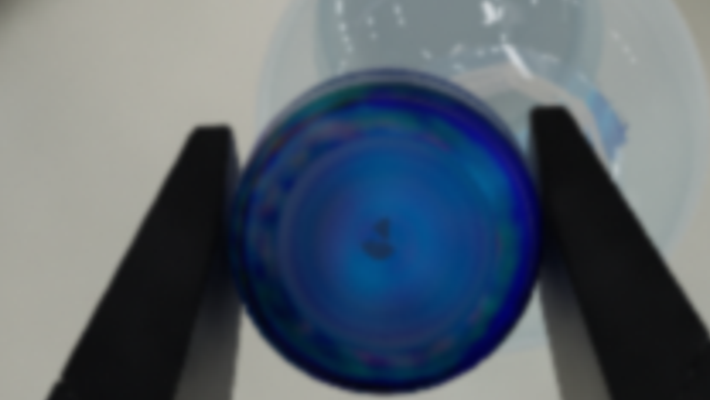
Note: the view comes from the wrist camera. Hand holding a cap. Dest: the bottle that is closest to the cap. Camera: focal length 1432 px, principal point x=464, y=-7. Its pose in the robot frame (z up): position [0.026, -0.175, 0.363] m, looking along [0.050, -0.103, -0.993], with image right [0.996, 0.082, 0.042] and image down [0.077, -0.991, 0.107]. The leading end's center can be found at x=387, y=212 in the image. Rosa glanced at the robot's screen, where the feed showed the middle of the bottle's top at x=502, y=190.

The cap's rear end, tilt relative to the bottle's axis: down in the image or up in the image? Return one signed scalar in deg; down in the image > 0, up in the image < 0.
-4
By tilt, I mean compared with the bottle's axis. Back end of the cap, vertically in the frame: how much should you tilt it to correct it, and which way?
4°, down
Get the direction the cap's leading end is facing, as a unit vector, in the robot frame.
[-0.01, -0.07, -1.00]
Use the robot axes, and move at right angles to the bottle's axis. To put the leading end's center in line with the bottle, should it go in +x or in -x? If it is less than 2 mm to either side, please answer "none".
+x
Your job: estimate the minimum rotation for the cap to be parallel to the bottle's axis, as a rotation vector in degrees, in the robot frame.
[4, 0, 0]
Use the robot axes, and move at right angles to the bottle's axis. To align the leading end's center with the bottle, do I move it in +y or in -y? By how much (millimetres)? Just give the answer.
+y, 0.5 mm
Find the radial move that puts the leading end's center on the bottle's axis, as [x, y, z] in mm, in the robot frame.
[13.5, 0.5, 0.0]
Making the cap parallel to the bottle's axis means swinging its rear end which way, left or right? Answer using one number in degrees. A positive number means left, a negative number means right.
1
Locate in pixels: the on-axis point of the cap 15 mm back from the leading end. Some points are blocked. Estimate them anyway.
x=386, y=242
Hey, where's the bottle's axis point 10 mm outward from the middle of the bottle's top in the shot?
x=508, y=212
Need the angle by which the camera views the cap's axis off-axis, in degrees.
11°
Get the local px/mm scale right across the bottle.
8.4
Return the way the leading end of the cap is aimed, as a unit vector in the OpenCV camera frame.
[-0.05, -0.04, 1.00]
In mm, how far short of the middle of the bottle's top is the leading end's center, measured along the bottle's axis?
Unclear when looking along the axis: about 0 to 17 mm. A side view would settle it.
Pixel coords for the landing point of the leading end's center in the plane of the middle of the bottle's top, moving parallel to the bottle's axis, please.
x=388, y=186
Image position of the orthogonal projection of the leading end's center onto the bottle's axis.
x=509, y=216
